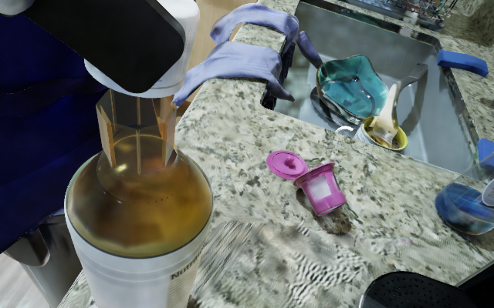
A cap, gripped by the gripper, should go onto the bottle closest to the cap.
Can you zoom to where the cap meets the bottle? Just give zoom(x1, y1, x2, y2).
zoom(80, 10, 230, 160)
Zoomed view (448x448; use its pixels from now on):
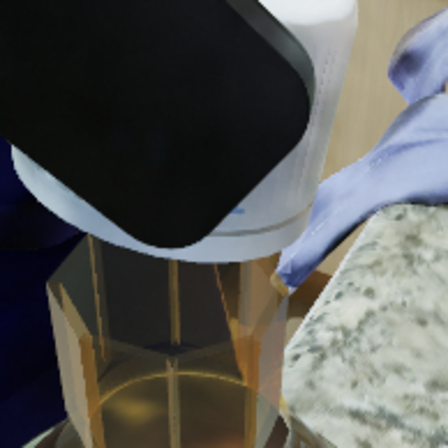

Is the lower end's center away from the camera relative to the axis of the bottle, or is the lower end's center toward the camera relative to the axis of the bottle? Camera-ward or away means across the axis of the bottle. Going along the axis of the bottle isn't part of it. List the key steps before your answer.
Lower end at (169, 177), bottle at (172, 285)
Gap along the axis ≈ 13.4 mm
Pushed straight on, it lands at (172, 273)
Its miss has a component of 12.5 px away from the camera
Scale that way ≈ 5.45 px/mm
Offset = 12.5 / 5.45 = 2.3 mm
Answer: Away

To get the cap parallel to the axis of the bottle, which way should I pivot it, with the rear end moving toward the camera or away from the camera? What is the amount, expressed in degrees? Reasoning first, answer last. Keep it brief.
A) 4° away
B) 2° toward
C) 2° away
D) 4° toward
If it were straight, the cap would be seen about 56° from end-on
It's seen about 60° from end-on
Its rear end leans 60 - 56 = 4° away from the camera, so its lower end points toward the camera
Answer: D

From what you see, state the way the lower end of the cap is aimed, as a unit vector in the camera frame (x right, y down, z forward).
[-0.34, 0.72, 0.61]
